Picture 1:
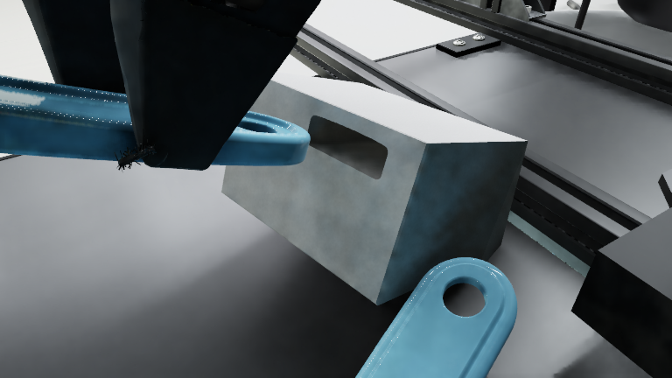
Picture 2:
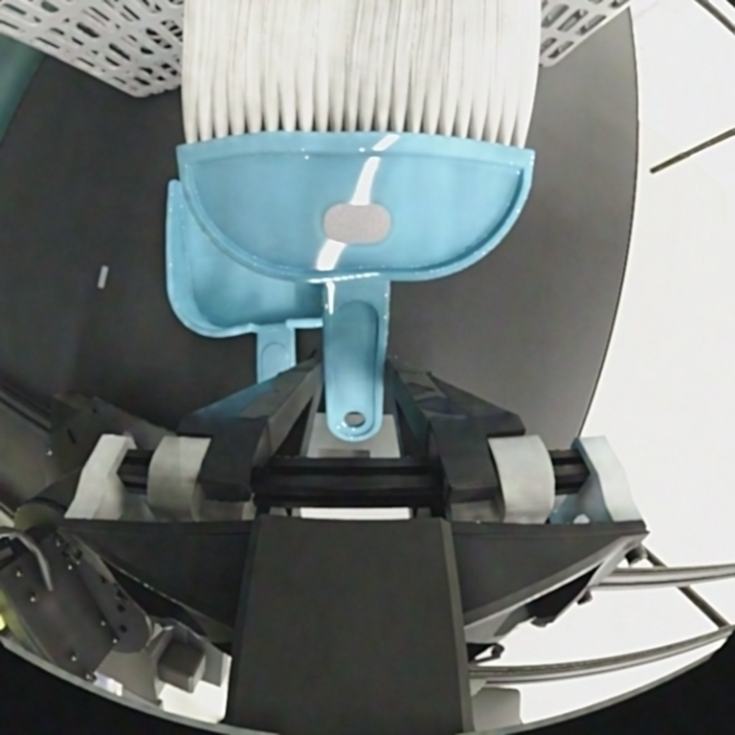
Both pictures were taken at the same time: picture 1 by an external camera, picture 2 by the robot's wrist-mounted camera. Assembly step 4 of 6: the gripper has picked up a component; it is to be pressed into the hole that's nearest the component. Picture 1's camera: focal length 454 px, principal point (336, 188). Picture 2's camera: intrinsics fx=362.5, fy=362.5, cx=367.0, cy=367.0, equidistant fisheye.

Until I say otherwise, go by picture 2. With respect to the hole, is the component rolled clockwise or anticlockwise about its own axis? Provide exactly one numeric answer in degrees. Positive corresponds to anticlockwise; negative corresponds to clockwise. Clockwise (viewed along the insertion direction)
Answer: 1
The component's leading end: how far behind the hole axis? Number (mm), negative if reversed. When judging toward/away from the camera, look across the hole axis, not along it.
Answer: -0.5
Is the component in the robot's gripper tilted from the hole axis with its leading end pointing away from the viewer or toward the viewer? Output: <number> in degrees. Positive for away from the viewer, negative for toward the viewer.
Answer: 4
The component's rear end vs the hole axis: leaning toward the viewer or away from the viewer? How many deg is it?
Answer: 4° toward
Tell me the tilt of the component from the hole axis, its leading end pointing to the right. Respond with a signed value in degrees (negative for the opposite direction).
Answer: 0
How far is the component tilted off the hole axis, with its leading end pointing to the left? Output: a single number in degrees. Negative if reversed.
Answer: 0
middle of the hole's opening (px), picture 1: (344, 144)
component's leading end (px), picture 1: (295, 137)
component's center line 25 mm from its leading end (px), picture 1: (211, 129)
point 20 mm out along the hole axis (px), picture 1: (289, 145)
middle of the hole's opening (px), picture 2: (342, 455)
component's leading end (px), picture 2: (353, 437)
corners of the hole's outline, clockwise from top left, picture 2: (316, 447), (370, 449), (370, 462), (314, 460)
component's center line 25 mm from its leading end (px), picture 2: (354, 399)
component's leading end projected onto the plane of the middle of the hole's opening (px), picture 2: (353, 455)
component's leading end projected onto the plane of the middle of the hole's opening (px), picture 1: (330, 136)
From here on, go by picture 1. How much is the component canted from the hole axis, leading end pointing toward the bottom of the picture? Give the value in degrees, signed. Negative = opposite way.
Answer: 4
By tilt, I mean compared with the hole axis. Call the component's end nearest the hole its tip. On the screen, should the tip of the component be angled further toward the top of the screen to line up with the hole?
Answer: Yes
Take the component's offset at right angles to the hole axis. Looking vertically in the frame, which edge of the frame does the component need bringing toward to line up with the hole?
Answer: The bottom edge
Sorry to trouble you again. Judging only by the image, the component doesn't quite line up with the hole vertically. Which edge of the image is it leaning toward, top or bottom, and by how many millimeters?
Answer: Top, 2.2 mm
